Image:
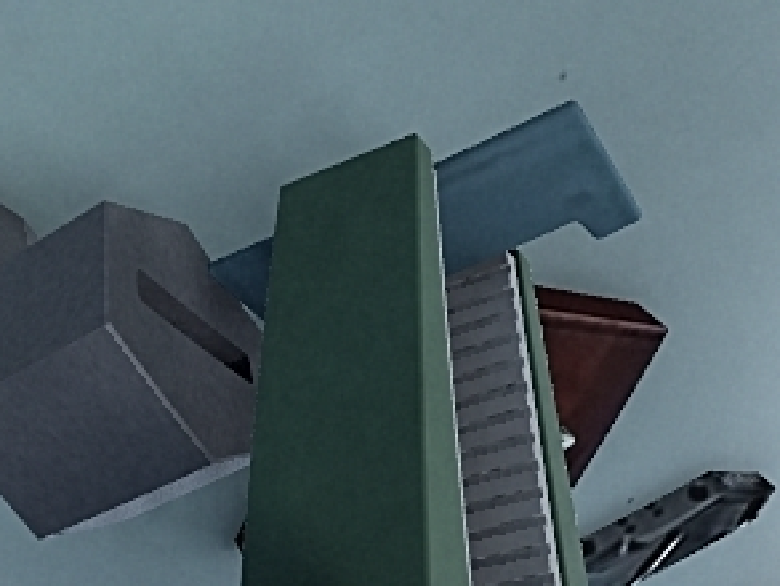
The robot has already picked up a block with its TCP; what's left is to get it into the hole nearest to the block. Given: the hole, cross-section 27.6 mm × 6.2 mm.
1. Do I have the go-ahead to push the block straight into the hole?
Not yet. Tilt the block's back end 8 degrees up in the image and 7 degrees away from the camera, pivoting on its leading end. Twist it 2 degrees counterclockwise, as seen from its back end. Move the block 19.0 mm toward the camera. Then guide it straight in.
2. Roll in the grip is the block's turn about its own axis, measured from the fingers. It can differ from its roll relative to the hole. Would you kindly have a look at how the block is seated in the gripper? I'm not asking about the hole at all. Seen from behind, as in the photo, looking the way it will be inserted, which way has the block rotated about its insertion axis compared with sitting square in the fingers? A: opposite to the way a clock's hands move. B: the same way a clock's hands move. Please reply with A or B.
B
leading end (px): (246, 304)
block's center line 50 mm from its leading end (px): (520, 199)
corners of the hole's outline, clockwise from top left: (136, 265), (248, 355), (254, 386), (137, 298)
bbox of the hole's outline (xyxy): [136, 265, 254, 386]
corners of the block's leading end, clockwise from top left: (205, 262), (284, 333), (283, 343), (204, 272)
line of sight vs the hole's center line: 65 degrees
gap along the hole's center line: 1.3 mm
